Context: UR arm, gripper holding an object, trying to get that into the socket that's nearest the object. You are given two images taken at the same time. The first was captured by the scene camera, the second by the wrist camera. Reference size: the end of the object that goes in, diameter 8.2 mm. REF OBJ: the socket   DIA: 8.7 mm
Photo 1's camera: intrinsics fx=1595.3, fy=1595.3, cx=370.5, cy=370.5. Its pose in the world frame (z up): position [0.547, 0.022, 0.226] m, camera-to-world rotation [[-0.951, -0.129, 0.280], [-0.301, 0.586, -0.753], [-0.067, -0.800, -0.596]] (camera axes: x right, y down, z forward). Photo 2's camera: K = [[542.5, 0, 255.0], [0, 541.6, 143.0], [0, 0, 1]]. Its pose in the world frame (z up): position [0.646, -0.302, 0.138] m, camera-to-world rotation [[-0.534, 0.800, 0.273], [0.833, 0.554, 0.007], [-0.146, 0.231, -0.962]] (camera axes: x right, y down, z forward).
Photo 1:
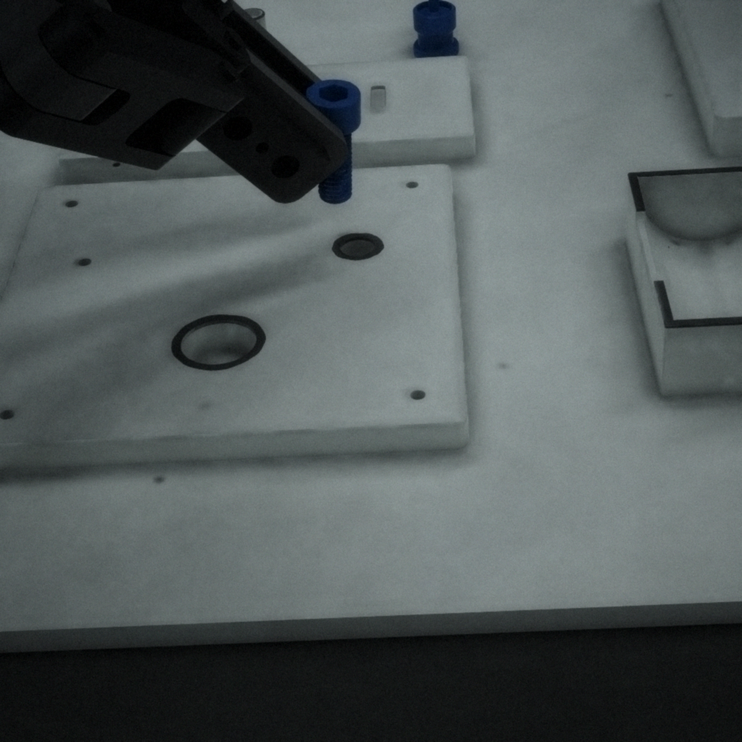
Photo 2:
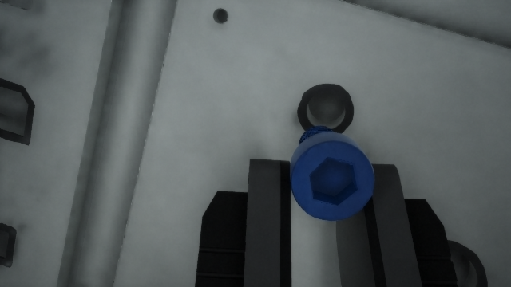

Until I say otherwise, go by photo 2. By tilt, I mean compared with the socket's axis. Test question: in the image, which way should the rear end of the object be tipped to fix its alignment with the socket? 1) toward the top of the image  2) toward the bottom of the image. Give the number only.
2
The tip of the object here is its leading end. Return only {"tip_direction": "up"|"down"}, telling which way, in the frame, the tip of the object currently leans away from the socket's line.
{"tip_direction": "down"}
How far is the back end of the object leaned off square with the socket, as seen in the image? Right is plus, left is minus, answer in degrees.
5.4°
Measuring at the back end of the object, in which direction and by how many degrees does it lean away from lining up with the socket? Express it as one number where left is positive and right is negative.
-5.4°
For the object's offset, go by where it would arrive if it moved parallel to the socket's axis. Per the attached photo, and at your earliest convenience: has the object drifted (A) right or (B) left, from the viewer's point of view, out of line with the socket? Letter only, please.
B
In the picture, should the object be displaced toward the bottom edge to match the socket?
No
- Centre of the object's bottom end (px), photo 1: (335, 194)
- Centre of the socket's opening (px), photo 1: (357, 246)
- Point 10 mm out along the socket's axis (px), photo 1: (354, 211)
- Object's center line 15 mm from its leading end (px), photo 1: (334, 141)
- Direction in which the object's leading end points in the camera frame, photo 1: [0.00, 0.75, 0.66]
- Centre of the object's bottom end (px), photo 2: (318, 145)
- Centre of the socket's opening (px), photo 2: (325, 111)
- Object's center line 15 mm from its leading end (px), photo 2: (324, 161)
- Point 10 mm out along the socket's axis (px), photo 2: (324, 119)
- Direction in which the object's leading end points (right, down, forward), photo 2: [0.05, -0.19, 0.98]
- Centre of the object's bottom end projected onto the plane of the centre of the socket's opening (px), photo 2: (321, 129)
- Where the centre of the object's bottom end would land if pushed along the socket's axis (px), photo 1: (340, 247)
